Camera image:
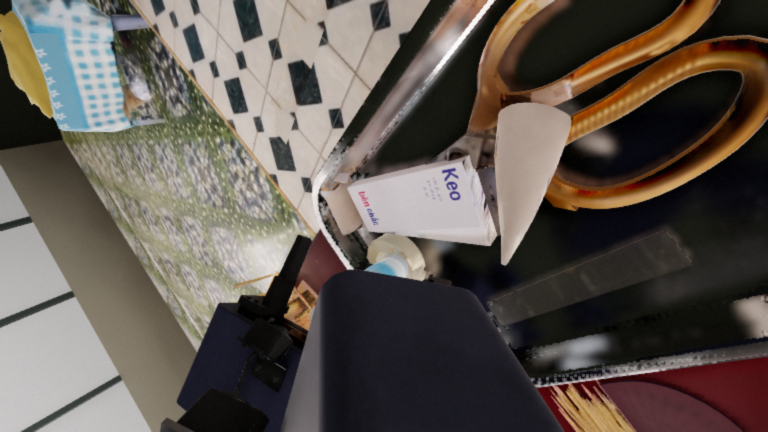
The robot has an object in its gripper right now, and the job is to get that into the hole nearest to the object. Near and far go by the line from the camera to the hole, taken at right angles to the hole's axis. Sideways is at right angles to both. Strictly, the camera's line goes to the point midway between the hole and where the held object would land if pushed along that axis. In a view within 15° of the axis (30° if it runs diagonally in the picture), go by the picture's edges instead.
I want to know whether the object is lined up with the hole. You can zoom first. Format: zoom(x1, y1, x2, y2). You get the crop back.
zoom(330, 190, 440, 300)
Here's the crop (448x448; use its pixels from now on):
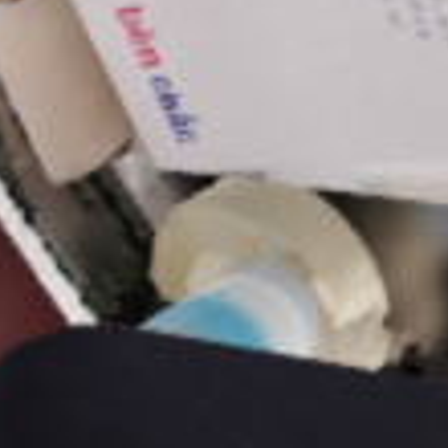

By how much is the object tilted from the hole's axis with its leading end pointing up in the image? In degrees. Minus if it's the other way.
-1

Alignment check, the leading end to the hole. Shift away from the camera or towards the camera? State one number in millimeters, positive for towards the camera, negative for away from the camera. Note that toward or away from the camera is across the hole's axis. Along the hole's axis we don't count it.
-17.2

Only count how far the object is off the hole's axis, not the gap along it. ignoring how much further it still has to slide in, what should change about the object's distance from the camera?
make it farther

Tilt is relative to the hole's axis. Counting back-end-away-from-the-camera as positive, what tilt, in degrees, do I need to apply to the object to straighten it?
18 degrees

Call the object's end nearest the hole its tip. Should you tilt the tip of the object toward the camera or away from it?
toward
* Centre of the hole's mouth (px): (240, 317)
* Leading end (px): (264, 320)
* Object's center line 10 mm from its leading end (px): (239, 338)
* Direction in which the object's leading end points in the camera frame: [0.46, -0.18, 0.87]
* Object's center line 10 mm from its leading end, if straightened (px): (228, 346)
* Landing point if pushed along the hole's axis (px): (296, 296)
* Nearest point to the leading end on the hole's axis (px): (208, 340)
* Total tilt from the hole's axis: 18 degrees
